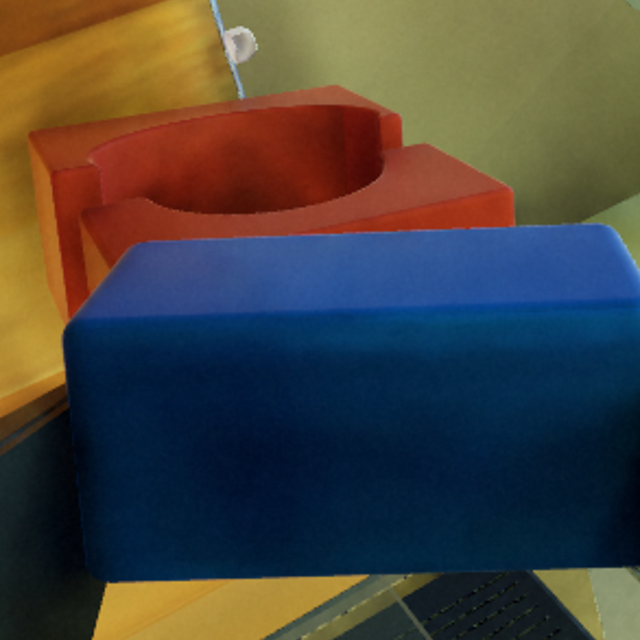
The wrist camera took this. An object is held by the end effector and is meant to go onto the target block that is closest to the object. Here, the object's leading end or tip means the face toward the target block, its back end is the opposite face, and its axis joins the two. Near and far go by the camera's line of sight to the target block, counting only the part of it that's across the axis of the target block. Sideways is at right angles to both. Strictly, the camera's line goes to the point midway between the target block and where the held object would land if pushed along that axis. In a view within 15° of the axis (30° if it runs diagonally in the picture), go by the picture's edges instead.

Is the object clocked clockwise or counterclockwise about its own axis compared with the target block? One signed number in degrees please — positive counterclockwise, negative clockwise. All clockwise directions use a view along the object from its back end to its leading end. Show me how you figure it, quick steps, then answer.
Across its leading end, its midline runs from [141, 346] to [613, 328]
Matched to the target block, that would run from [141, 351] to [613, 324]
So it's rolled about 1° clockwise
=> -1
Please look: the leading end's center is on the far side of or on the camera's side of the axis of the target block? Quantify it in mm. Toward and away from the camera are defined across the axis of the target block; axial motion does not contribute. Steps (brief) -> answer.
Leading end at [375, 337], target block at [340, 324]
Gap along the axis ≈ 16.5 mm
Pushed straight on, it lands at [327, 291]
Its miss has a component of 32.6 px towards the camera
Scale that way ≈ 6.01 px/mm
Offset = 32.6 / 6.01 = 5.4 mm
=> 5.4 mm to the camera's side
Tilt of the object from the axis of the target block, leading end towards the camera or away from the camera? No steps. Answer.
Away
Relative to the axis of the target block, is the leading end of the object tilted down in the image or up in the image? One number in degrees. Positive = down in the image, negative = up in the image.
-18
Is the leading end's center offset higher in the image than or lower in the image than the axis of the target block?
Higher
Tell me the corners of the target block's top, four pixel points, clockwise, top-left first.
[114, 273], [518, 185], [523, 366], [141, 480]
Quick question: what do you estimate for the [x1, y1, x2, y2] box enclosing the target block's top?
[114, 185, 523, 480]
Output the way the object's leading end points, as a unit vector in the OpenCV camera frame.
[0.02, -0.18, 0.98]
